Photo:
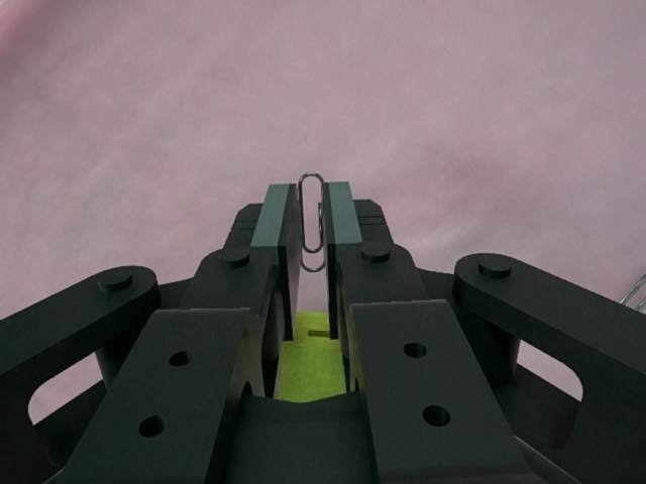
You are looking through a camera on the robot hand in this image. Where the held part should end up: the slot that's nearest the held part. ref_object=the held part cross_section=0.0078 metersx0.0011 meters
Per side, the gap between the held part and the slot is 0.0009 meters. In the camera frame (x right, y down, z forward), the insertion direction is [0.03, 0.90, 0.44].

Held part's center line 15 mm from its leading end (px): (311, 221)
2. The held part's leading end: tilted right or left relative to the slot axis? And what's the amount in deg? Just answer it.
0°
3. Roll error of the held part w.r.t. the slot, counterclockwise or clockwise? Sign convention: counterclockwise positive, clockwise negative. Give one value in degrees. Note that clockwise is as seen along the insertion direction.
9
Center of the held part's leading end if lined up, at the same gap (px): (322, 284)
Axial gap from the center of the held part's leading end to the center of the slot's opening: 16.0 mm
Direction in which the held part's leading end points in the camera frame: [0.03, 0.92, 0.39]
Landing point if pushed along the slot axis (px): (316, 320)
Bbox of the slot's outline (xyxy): [307, 330, 341, 337]
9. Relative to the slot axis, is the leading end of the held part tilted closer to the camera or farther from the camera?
Closer
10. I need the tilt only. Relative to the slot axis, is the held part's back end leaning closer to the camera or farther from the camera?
Farther
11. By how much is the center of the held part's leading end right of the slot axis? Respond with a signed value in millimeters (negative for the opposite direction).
-2.3
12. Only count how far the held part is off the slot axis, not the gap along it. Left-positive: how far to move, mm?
-2.3 mm
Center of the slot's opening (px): (324, 333)
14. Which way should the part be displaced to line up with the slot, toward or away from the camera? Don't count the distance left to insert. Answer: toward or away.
toward
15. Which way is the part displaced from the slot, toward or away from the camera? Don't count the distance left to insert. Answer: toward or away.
away
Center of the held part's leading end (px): (313, 272)
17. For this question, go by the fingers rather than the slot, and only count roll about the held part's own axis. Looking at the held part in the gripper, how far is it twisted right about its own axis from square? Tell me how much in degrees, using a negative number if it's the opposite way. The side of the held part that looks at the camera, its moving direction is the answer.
1
